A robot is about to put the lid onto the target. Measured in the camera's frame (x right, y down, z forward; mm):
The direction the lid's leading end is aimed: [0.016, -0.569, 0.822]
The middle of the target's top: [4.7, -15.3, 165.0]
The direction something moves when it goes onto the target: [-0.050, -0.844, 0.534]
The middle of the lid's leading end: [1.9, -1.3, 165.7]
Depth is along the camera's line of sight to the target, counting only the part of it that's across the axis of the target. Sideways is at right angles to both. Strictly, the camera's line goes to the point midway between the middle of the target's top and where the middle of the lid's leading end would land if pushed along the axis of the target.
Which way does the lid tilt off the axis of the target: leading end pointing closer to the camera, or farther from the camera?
Farther
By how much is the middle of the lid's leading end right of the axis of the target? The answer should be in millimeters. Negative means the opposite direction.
-3.9
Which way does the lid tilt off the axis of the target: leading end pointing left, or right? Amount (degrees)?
2° right
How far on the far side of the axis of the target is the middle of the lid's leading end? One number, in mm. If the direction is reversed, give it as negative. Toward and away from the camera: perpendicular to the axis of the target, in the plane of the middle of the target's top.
7.9
